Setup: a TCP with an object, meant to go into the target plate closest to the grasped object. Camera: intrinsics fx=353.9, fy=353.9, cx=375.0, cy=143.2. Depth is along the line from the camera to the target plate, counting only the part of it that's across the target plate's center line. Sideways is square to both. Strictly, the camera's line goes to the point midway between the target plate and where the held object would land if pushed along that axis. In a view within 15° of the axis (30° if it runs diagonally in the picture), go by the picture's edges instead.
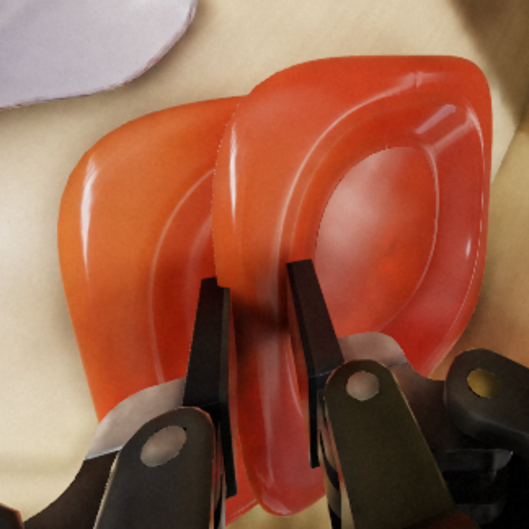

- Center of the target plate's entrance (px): (330, 279)
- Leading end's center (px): (385, 237)
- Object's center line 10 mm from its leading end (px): (403, 244)
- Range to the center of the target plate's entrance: 16.1 cm
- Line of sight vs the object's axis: 55°
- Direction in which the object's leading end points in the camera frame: [-0.76, -0.13, 0.64]
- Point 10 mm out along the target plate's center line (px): (344, 288)
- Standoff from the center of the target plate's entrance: 12 mm
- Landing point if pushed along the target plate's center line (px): (366, 229)

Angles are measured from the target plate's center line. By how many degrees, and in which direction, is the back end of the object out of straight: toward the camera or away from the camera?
7°, away from the camera

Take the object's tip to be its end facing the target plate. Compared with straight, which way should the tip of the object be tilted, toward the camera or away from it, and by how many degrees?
Away from the camera, 7°

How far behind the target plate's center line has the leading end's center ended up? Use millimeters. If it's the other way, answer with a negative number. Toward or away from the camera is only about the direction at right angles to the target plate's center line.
7

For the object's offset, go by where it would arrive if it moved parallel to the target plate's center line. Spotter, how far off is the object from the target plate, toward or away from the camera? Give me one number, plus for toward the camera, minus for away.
-7 mm
